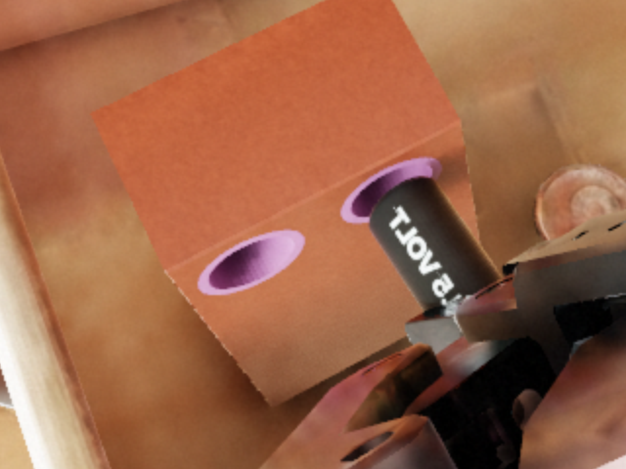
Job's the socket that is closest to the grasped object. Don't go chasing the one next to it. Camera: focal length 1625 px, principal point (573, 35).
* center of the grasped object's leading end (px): (399, 200)
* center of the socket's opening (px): (391, 191)
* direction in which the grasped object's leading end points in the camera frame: [-0.58, -0.72, 0.37]
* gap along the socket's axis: 1.8 mm
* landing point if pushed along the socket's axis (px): (393, 190)
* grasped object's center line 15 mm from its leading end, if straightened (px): (444, 283)
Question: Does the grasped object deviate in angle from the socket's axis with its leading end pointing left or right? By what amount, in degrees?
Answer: left, 6°
